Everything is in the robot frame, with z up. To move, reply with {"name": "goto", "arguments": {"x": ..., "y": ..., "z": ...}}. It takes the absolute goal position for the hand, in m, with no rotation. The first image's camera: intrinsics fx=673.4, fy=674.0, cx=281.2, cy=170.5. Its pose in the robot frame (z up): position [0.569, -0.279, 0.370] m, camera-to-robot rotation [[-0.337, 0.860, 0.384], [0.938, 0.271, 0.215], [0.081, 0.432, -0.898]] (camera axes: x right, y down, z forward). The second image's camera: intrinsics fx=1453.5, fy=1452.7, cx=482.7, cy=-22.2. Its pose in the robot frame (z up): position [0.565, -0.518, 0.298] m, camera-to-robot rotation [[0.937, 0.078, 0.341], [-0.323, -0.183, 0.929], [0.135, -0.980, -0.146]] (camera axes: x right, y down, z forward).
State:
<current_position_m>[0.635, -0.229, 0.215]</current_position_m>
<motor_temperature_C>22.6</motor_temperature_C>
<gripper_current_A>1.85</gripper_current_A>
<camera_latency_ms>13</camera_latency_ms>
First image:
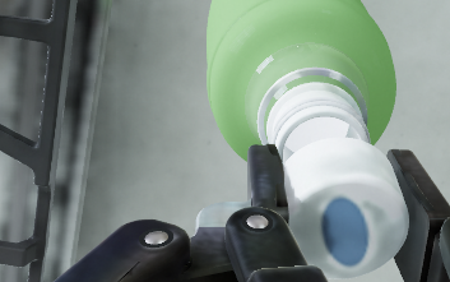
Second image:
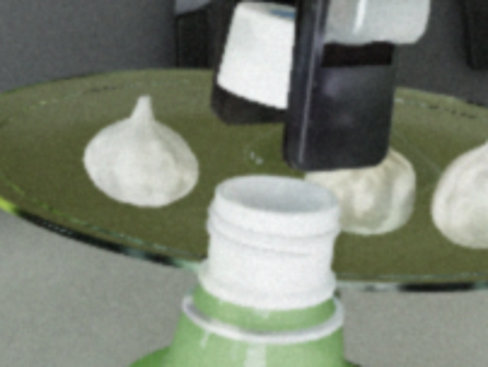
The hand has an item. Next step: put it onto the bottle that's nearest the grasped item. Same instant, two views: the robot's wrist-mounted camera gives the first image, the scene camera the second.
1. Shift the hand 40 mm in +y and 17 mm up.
{"name": "goto", "arguments": {"x": 0.635, "y": -0.189, "z": 0.232}}
